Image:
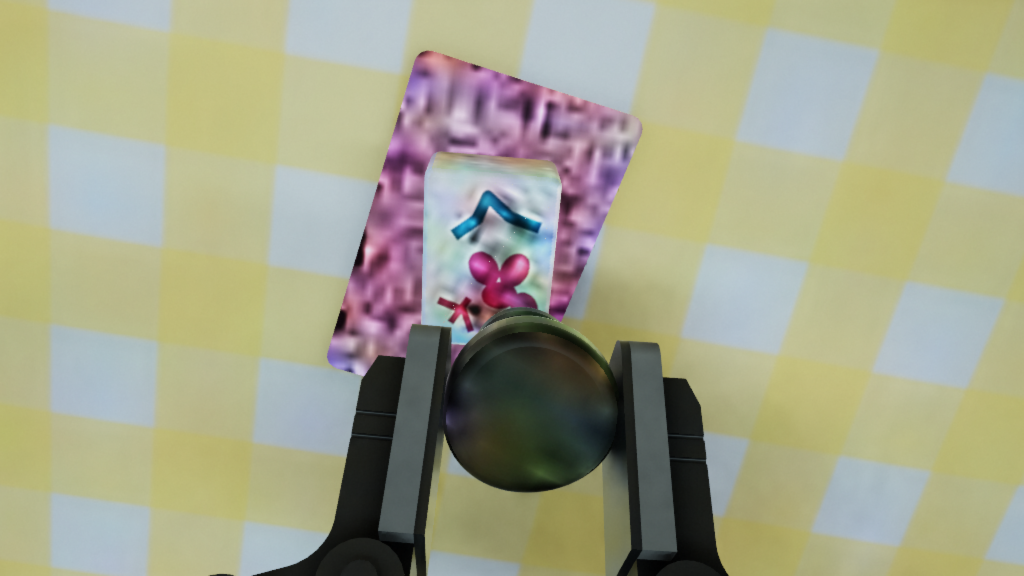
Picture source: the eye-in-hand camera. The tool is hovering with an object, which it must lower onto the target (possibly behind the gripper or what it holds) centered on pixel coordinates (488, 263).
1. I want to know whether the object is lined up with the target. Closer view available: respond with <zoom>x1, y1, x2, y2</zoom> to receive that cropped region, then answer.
<zoom>380, 70, 790, 480</zoom>
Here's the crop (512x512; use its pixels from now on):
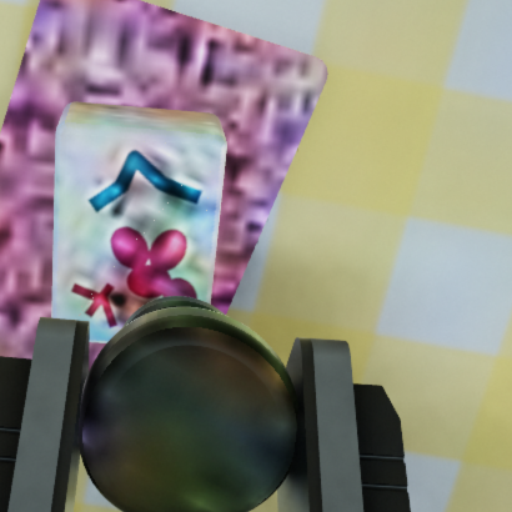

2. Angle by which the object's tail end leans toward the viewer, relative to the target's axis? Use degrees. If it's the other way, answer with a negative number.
6
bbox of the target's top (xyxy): [49, 122, 227, 351]
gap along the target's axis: 31.5 mm

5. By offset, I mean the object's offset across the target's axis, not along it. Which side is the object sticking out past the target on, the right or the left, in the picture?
right

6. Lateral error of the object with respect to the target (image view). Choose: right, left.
Right
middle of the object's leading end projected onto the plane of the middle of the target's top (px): (175, 285)
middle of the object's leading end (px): (180, 357)
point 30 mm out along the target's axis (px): (133, 303)
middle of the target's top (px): (135, 241)
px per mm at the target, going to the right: 5.4

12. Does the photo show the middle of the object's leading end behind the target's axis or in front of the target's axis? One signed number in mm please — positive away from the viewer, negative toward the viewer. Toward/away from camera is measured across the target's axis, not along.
8.7

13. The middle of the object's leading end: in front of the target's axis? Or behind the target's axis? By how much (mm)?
8.7 mm behind
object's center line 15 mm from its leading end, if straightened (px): (183, 401)
